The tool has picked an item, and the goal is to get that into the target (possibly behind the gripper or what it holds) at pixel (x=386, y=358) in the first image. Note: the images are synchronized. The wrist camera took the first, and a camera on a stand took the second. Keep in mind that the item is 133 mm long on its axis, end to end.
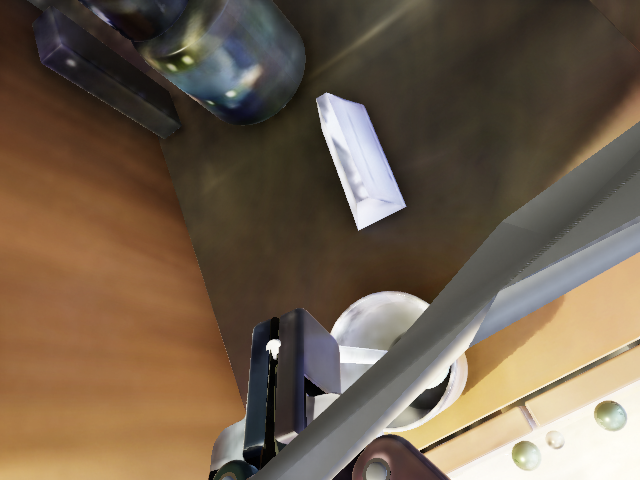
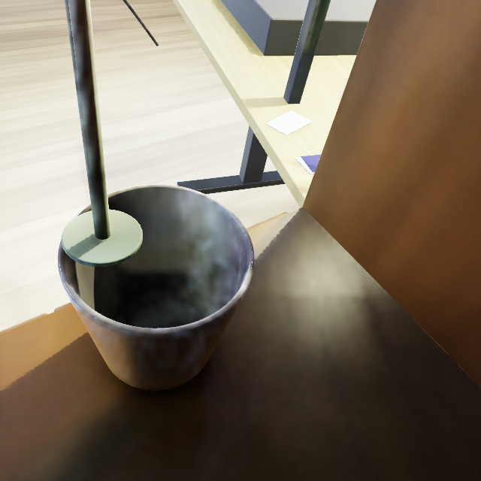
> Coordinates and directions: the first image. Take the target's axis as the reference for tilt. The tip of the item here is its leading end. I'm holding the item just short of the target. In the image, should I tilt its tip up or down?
Down

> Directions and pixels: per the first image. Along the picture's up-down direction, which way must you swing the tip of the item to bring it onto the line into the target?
Downward

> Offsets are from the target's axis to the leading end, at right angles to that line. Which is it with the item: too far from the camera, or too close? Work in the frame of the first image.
Too close to the camera, 19 mm.
